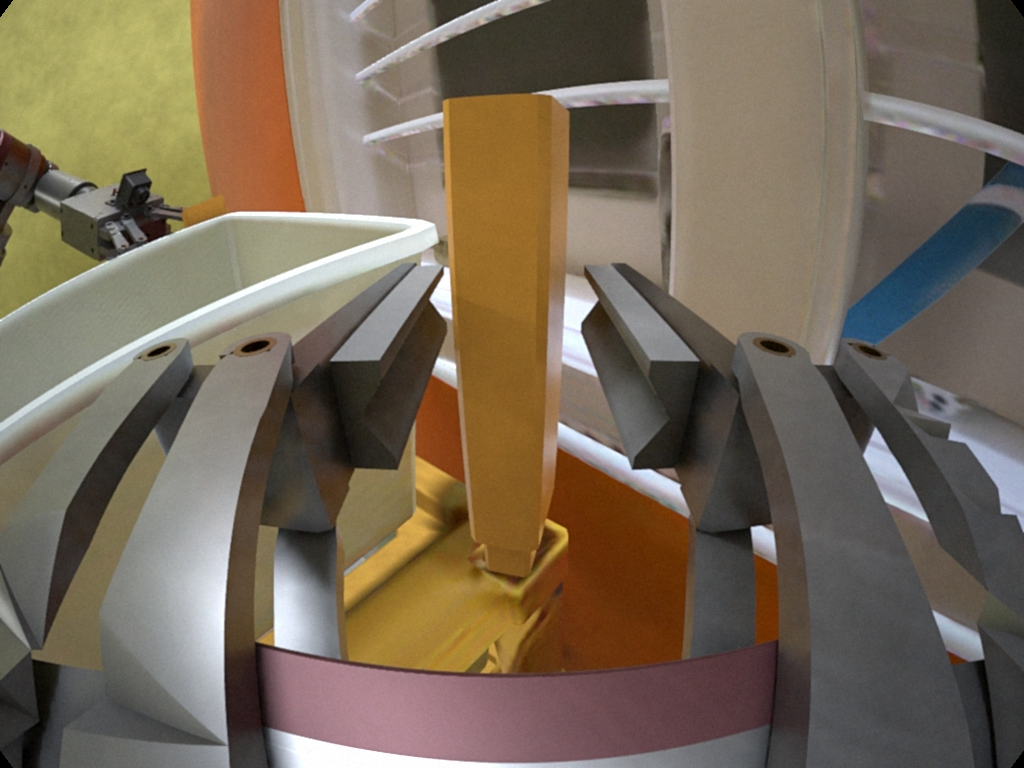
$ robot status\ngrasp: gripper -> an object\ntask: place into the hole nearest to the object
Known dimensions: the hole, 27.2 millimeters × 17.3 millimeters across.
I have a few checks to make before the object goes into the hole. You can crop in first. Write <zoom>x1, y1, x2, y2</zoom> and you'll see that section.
<zoom>320, 250, 680, 610</zoom>
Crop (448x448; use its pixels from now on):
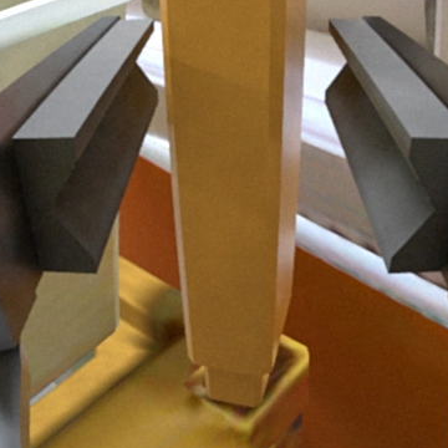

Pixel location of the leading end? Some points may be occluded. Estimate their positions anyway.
[242, 369]

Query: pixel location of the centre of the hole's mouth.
[246, 368]

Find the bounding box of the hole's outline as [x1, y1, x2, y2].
[196, 331, 294, 410]

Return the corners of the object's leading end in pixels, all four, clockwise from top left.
[227, 334], [277, 342], [259, 408], [204, 397]

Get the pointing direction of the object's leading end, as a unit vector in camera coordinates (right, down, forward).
[0.01, 0.87, 0.49]

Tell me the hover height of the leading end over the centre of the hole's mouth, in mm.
6.3

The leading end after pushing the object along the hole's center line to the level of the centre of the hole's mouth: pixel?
[244, 381]

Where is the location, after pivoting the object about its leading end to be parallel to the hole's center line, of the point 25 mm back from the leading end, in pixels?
[235, 312]

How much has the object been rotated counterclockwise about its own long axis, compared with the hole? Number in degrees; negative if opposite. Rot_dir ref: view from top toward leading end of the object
+26

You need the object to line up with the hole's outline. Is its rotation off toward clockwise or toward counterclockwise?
It's off toward counterclockwise.

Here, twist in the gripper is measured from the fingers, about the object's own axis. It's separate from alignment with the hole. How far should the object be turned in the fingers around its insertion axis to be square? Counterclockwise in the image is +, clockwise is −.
14°

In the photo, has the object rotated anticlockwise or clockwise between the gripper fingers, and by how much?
It has rotated 14° clockwise between the fingers.

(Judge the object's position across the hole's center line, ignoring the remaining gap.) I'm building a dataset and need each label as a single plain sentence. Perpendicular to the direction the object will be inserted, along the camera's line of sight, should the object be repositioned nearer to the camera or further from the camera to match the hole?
It should be repositioned further from the camera.

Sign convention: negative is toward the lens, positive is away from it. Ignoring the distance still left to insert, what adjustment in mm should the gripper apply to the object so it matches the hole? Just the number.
5.0

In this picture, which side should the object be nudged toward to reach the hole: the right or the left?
It should be nudged toward the right.

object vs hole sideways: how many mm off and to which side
1.0 mm, left

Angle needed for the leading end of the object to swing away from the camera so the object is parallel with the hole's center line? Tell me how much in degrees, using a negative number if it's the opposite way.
+1

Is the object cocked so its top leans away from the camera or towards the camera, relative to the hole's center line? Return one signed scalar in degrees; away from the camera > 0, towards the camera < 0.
+1

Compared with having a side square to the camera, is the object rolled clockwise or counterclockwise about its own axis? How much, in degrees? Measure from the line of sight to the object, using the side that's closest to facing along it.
14° clockwise

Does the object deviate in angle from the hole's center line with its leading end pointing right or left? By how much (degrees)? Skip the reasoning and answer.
5° left
